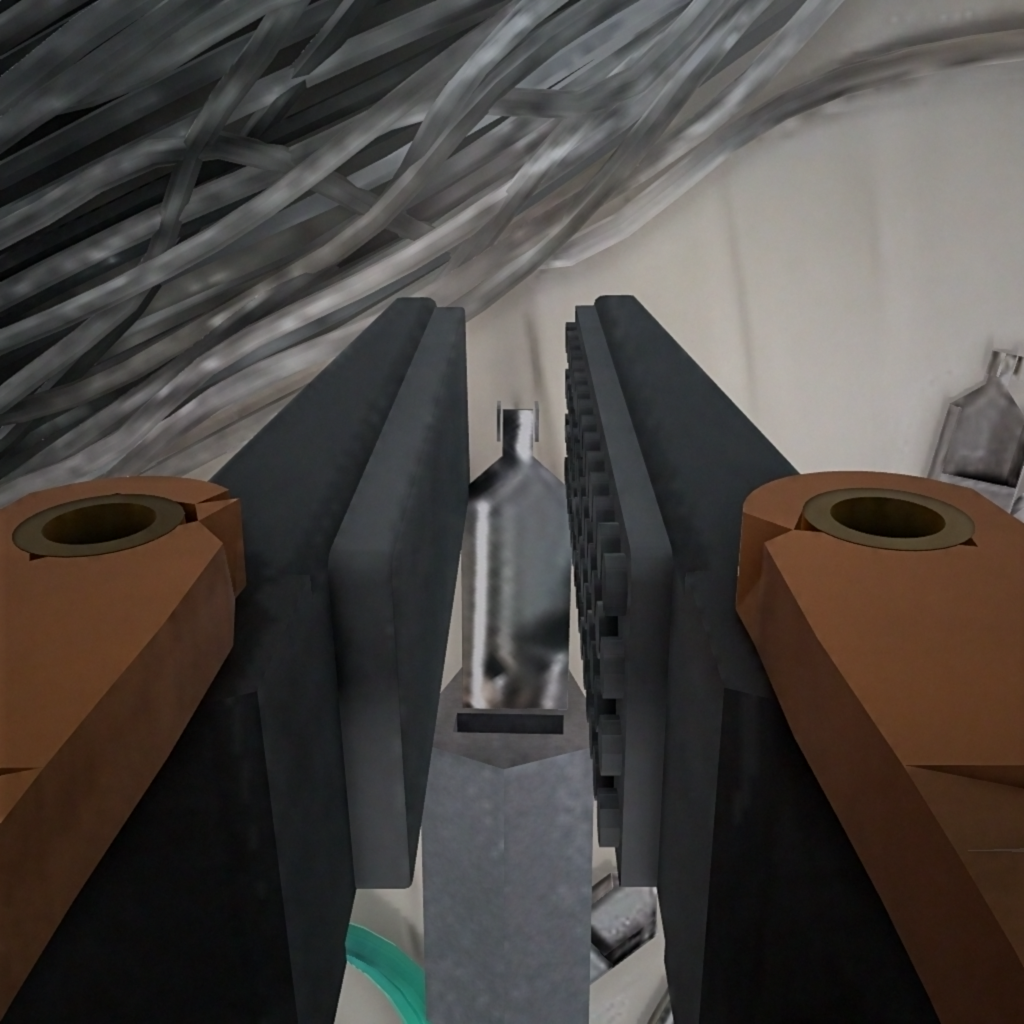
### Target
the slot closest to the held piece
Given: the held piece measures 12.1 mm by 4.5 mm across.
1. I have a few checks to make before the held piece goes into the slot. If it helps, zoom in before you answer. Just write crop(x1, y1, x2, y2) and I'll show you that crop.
crop(220, 320, 740, 840)
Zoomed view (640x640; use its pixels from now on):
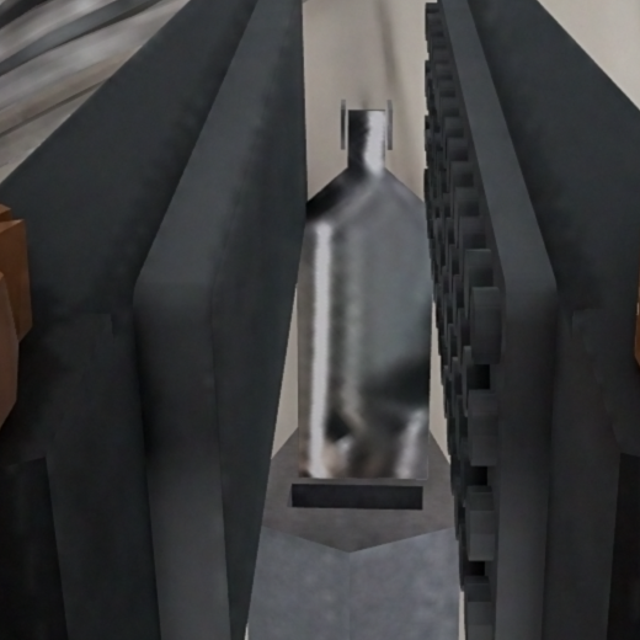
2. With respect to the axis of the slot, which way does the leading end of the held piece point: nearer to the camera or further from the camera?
further
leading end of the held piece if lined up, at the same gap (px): (355, 469)
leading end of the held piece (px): (363, 467)
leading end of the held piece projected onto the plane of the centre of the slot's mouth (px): (363, 494)
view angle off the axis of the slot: 64.4°
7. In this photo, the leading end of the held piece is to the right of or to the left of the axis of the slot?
right
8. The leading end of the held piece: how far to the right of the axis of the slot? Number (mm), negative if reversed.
+0.7
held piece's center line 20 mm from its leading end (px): (365, 269)
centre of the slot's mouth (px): (355, 496)
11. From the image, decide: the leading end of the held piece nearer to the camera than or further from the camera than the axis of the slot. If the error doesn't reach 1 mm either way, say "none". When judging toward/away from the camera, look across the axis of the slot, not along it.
none
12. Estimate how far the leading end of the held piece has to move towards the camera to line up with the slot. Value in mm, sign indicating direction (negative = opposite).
+0.5
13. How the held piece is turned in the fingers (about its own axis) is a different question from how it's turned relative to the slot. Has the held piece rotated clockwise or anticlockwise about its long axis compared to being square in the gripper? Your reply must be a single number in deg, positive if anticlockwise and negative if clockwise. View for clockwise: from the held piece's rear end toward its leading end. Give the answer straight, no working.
+1.0
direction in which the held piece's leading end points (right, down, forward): [-0.01, 0.95, 0.31]
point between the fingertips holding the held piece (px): (364, 104)
